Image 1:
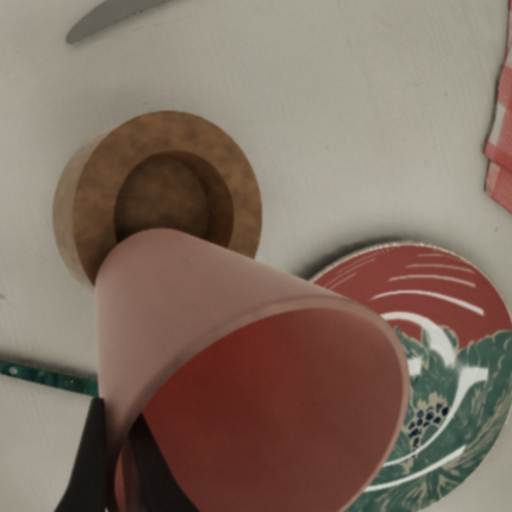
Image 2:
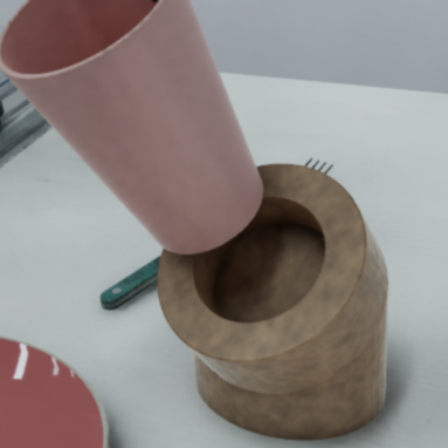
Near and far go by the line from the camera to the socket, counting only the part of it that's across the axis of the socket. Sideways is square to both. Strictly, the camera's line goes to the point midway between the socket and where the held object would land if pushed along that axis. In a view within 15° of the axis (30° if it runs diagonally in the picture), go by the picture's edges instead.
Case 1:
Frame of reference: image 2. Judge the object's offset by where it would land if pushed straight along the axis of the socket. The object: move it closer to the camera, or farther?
Closer
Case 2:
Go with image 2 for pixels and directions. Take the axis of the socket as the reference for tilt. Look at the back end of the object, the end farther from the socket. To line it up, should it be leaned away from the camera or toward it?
Toward it
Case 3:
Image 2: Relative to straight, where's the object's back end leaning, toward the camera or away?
It's leaning away from the camera.
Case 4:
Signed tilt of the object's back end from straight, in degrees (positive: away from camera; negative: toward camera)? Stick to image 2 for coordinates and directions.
+13°
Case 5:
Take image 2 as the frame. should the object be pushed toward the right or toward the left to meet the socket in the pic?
toward the right
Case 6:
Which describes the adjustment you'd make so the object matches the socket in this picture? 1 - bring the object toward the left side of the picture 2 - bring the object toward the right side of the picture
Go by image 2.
2
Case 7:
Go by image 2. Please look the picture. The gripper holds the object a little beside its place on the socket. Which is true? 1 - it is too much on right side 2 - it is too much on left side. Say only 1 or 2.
2
